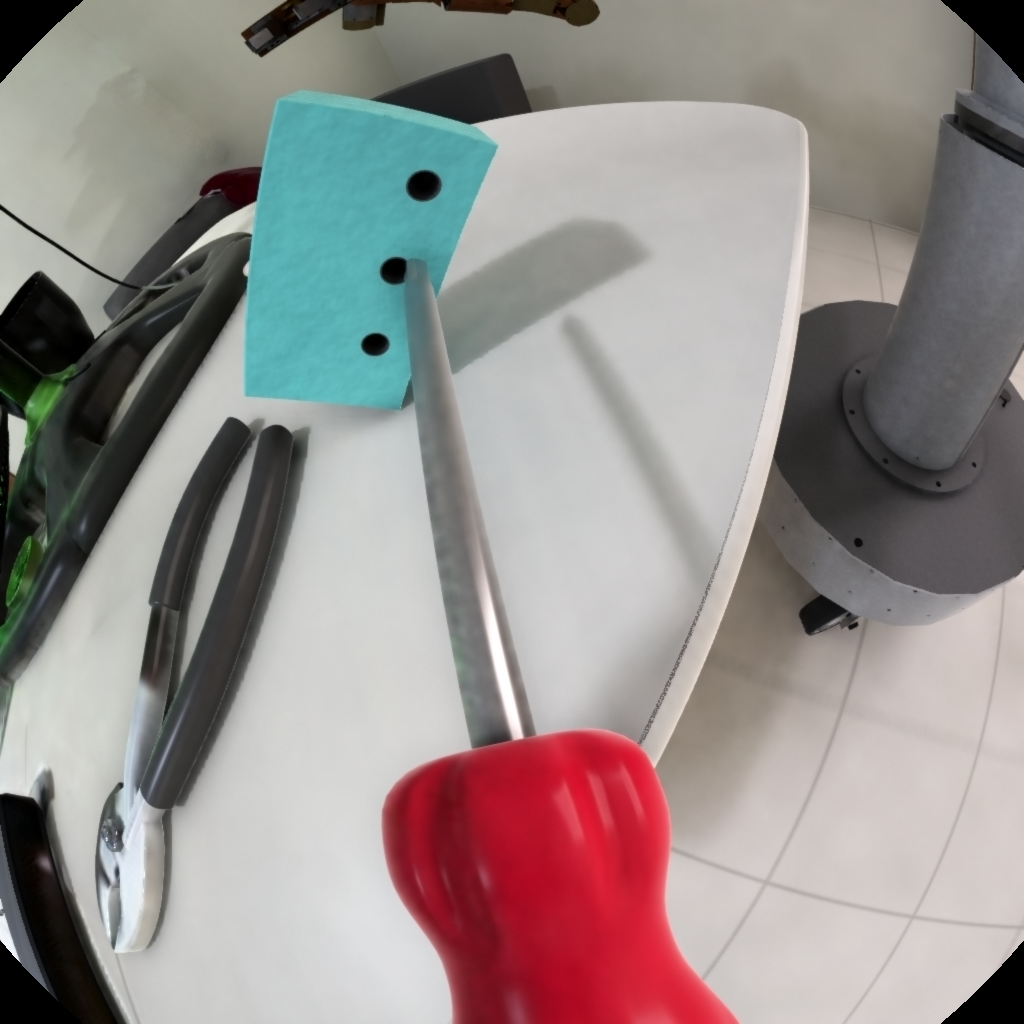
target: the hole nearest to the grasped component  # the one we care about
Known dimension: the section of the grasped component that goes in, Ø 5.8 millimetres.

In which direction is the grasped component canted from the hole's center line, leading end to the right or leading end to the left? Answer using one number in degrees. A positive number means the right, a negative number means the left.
0.2
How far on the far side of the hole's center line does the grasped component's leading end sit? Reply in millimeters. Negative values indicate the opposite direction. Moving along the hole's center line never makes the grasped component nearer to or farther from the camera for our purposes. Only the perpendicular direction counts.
-6
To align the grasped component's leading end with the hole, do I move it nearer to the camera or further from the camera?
further
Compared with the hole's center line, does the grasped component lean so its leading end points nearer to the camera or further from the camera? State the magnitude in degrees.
1.2 deg further
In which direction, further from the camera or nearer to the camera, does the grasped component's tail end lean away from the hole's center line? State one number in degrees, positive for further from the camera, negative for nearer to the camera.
-1.2
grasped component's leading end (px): [413, 260]
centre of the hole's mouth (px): [395, 271]
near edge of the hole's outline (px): [394, 258]
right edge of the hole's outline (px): [410, 269]
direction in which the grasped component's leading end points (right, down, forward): [-0.22, -0.81, 0.55]
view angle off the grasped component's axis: 23.4 deg
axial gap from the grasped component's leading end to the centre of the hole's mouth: 8 mm
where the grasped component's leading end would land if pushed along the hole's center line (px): [411, 246]
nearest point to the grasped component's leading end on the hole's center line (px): [396, 286]
